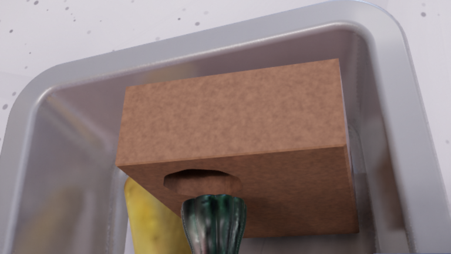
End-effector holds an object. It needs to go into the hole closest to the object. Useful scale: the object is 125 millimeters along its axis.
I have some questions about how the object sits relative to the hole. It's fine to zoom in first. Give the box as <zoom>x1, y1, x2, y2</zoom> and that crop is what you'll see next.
<zoom>120, 44, 330, 254</zoom>
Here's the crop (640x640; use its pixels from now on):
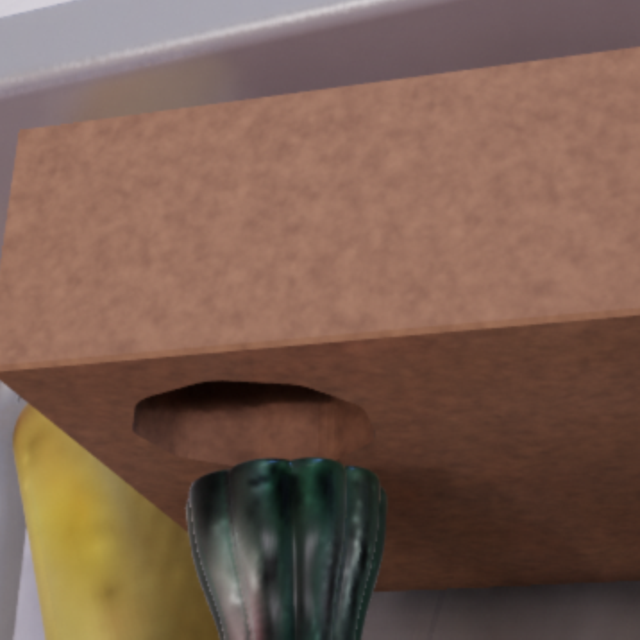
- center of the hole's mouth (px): (252, 427)
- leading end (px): (288, 483)
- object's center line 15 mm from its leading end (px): (284, 614)
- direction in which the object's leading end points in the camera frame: [0.02, -0.89, 0.46]
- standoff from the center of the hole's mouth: 7.5 mm
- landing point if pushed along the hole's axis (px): (290, 421)
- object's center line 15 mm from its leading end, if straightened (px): (282, 614)
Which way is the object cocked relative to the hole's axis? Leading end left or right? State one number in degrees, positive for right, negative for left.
-0.7
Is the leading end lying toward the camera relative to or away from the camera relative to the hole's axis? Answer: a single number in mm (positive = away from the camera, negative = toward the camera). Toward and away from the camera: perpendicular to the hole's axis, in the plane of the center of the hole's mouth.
-2.6
